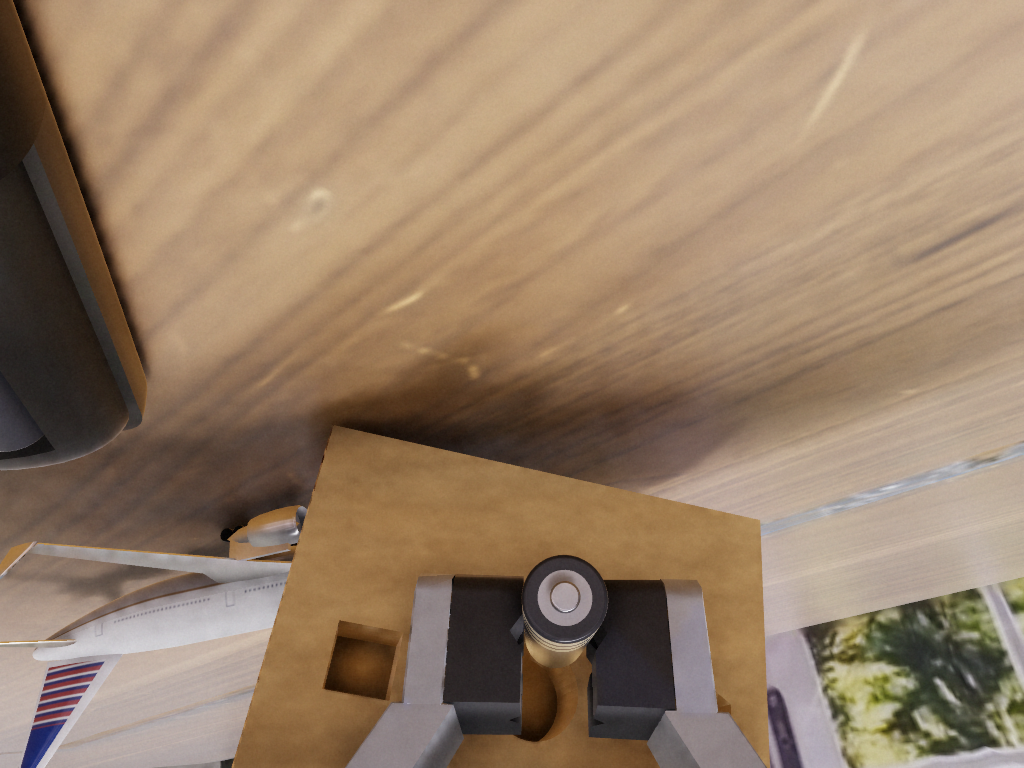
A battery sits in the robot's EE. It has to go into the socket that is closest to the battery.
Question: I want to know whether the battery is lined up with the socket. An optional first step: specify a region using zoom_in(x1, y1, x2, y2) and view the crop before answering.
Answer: zoom_in(410, 428, 750, 768)
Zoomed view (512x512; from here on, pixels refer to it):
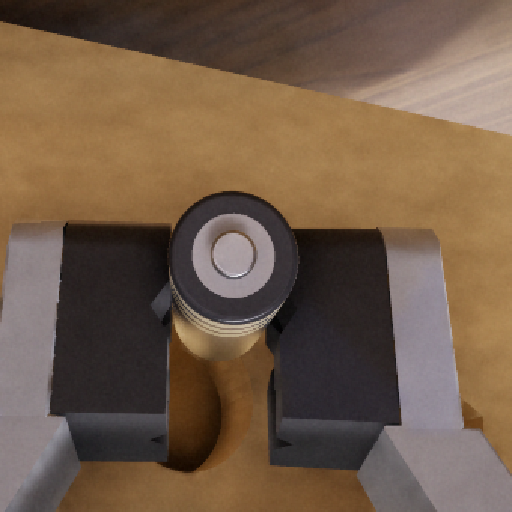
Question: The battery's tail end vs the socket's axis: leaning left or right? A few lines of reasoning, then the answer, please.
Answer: Leading end at (218, 313)
30 mm back along its center line: (227, 278)
If it were straight, that would be at (308, 247)
The difference has a component of 79.2 px left
At about 10.69 px/mm, that's 79.2 / 10.69 = 7.4 mm
Its tail end leans asin(7.4 / 30) = 14° that way, so its leading end points right
Final answer: Left
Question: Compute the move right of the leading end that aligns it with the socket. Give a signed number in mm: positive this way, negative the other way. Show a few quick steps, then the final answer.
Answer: Leading end at (218, 313), socket at (187, 396)
Gap along the axis ≈ 10.0 mm
Pushed straight in, it lands at (195, 330)
Its miss has a component of 9.5 px right
Scale that way ≈ 8.18 px/mm
Offset = 9.5 / 8.18 = 1.2 mm
Final answer: -1.2
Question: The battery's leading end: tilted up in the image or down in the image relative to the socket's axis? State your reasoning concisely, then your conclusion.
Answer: Leading end at (218, 313)
30 mm back along its center line: (227, 278)
If it were straight, that would be at (308, 247)
The difference has a component of 32.2 px down in the image
At about 11.33 px/mm, that's 32.2 / 11.33 = 2.8 mm
Its tail end leans asin(2.8 / 30) = 5° that way, so its leading end points up in the image
Final answer: Up
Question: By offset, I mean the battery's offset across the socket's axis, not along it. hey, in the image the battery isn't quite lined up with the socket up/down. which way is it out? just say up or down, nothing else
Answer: up
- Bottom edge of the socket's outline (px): (188, 472)
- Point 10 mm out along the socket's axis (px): (210, 384)
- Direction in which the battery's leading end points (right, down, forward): [0.03, 0.41, 0.91]
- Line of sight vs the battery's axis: 6 deg
